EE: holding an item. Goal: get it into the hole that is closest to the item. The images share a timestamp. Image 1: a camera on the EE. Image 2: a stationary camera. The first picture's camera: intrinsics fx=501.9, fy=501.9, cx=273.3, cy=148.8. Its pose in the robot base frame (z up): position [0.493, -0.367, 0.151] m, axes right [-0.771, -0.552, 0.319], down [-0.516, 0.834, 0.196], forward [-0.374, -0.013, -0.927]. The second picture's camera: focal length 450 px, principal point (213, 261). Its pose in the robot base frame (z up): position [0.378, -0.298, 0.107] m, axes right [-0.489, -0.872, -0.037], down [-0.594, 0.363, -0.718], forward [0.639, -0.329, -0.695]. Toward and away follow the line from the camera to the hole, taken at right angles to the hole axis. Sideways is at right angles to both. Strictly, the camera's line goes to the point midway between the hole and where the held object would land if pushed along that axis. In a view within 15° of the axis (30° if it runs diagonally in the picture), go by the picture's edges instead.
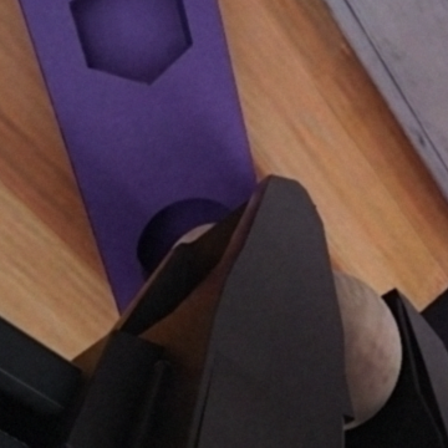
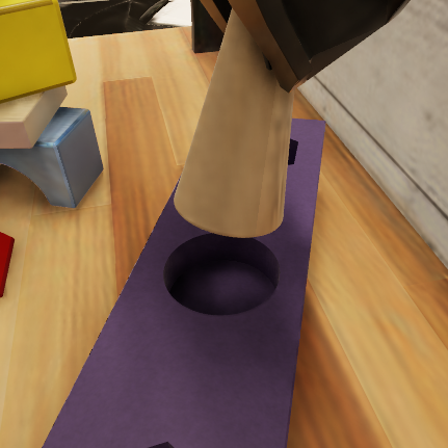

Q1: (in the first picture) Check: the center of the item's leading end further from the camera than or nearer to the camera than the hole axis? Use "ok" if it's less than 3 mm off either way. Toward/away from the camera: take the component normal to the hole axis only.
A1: ok

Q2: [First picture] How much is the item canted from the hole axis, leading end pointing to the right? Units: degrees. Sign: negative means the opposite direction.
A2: -10.3

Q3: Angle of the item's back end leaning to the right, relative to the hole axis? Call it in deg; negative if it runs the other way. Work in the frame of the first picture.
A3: 10.3

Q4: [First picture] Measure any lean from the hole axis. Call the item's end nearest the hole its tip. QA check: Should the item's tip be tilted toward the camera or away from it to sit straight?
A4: The tip should be tilted 10.3° toward the camera.

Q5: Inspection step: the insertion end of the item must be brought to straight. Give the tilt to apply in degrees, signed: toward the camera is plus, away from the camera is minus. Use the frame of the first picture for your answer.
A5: 10.3°

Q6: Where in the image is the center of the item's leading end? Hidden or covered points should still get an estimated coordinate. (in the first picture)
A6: (213, 275)

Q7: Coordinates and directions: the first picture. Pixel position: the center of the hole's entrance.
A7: (193, 250)

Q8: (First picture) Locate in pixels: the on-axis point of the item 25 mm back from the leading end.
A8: (255, 302)

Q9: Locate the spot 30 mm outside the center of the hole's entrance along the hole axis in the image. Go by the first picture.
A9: (218, 307)

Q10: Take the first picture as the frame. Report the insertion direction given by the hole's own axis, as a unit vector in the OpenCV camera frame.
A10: [-0.32, -0.20, 0.93]

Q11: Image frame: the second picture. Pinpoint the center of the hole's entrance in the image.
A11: (221, 269)

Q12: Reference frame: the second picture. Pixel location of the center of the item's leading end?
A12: (228, 209)

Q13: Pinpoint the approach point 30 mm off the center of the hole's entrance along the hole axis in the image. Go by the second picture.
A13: (217, 163)

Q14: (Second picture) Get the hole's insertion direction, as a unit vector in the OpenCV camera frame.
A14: [0.04, 0.72, 0.69]

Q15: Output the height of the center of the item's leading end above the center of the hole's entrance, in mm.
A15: 18.1

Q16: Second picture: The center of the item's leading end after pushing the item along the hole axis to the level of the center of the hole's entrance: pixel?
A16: (229, 268)

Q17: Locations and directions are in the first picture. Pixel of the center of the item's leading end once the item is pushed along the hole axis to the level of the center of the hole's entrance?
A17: (199, 245)

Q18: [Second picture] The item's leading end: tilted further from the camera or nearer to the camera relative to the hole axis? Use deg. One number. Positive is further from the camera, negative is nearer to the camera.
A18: -9.5

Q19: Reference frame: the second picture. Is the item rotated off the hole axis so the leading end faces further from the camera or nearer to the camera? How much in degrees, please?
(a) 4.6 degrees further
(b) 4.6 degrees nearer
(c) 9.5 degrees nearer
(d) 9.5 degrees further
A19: c
